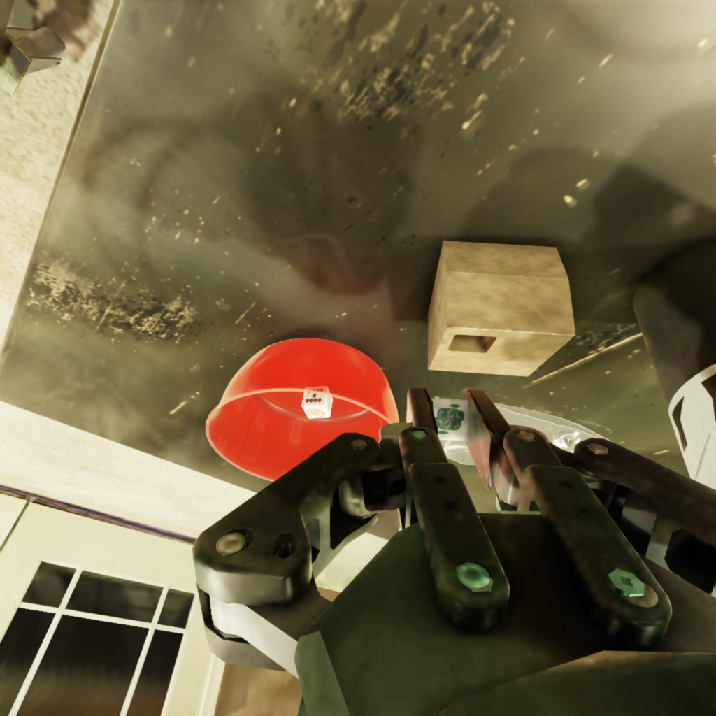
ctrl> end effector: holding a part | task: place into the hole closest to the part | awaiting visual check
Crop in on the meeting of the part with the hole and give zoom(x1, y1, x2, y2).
zoom(350, 290, 510, 450)
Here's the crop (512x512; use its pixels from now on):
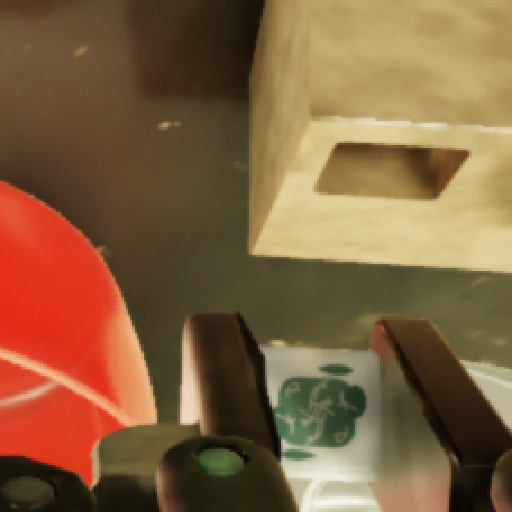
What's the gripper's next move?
Tilt the part's rear end 10.8 deg toward the viewer, pivoting on its leading end. Shift the part 11 mm to the right and 3 mm away from the viewer. Then slide it straight in.
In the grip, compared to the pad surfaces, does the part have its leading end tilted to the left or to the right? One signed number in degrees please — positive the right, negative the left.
1.1
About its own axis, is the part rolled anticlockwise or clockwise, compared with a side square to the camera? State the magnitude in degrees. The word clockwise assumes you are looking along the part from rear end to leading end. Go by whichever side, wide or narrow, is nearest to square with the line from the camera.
Clockwise, 10.9 deg
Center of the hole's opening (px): [388, 172]
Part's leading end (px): [304, 353]
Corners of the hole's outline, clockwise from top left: [337, 141], [473, 149], [435, 201], [310, 193]
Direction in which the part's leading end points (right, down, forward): [0.05, -0.98, 0.19]
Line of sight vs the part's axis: 84.5 deg
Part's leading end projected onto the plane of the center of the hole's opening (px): [303, 165]
